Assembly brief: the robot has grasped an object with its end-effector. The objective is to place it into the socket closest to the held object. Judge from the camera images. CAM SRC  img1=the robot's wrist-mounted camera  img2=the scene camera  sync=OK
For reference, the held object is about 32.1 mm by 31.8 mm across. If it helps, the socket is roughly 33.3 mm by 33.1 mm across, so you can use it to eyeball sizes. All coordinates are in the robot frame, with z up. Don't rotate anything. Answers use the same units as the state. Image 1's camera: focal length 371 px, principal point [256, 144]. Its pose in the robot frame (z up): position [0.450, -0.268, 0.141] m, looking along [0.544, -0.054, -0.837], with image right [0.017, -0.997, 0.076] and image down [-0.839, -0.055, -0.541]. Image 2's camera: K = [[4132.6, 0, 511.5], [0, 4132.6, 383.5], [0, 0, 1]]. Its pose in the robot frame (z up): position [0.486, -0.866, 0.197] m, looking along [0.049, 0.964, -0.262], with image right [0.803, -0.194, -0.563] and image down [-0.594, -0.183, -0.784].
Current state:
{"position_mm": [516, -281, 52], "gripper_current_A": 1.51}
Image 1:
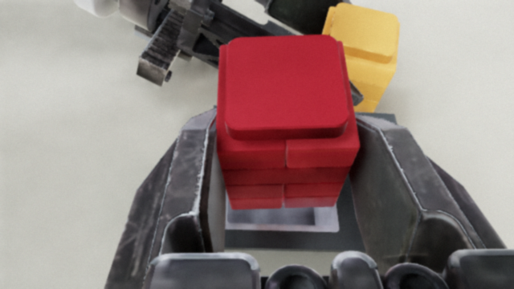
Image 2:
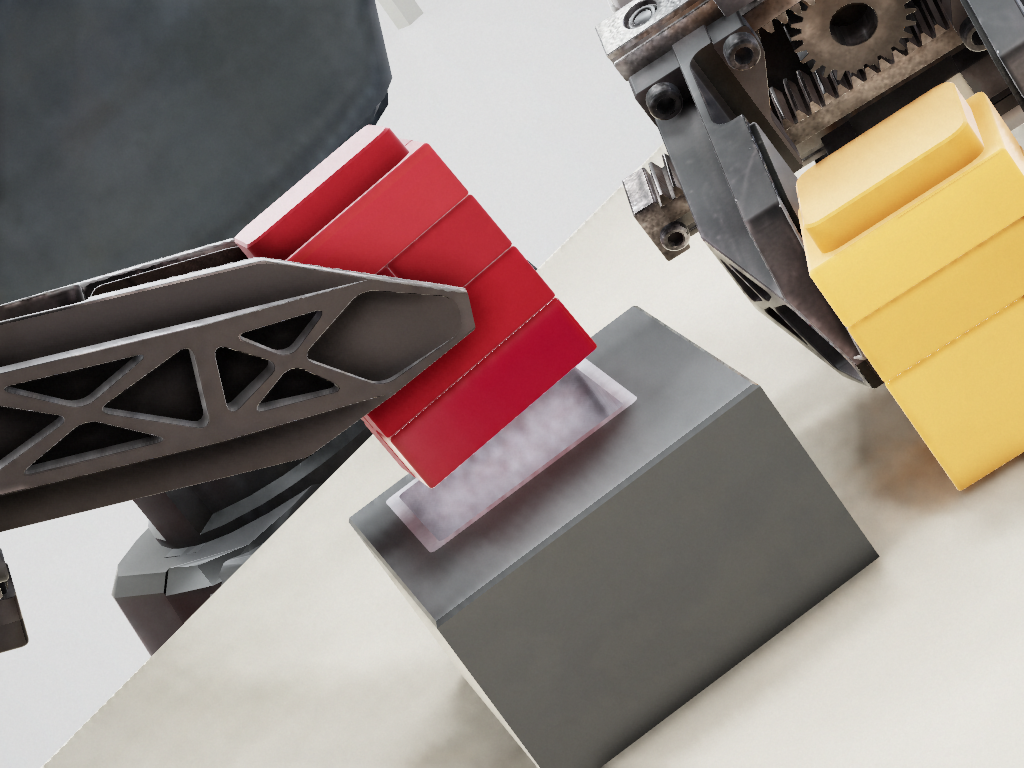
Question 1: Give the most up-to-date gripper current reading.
1.51 A
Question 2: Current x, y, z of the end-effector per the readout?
[516, -281, 52]
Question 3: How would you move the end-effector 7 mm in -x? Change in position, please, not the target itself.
[-7, 0, 0]
